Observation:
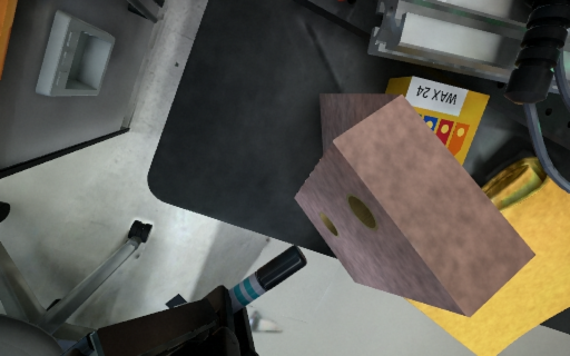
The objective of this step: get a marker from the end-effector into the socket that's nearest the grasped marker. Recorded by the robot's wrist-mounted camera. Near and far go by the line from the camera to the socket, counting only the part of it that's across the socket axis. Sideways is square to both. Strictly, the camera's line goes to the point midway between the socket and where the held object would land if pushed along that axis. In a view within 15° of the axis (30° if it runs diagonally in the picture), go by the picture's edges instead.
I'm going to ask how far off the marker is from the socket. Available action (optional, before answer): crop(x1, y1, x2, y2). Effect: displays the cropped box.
crop(200, 150, 360, 310)
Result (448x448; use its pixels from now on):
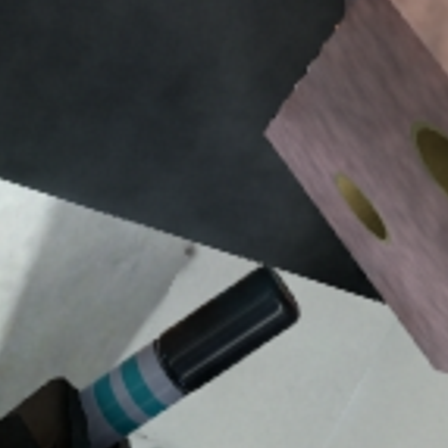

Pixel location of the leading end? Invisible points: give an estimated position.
(285, 289)

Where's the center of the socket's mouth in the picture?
(361, 208)

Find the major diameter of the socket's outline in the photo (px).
77

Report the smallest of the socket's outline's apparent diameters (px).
18

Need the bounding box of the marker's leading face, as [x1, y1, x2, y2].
[266, 261, 304, 317]

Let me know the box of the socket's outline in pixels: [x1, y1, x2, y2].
[338, 177, 386, 239]

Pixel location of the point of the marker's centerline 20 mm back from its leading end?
(198, 348)

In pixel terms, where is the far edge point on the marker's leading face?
(289, 286)

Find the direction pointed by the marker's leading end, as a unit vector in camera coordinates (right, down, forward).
[0.82, -0.58, -0.06]

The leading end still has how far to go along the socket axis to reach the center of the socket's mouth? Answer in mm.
22.0 mm

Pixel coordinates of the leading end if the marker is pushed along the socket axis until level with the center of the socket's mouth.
(376, 221)

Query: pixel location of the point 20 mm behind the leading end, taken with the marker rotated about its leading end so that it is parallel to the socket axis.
(197, 354)

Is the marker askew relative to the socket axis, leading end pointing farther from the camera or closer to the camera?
Closer

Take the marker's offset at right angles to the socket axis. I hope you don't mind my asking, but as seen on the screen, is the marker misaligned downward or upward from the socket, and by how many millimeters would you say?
Downward, 3.6 mm

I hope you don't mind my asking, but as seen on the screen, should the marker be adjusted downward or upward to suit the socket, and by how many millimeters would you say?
Upward, 3.6 mm

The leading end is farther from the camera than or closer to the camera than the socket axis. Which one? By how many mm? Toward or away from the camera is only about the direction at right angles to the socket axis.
Hard to tell from this view: somewhere between 6.0 mm closer and 5.0 mm farther. I'd look again from closer, or from another side.
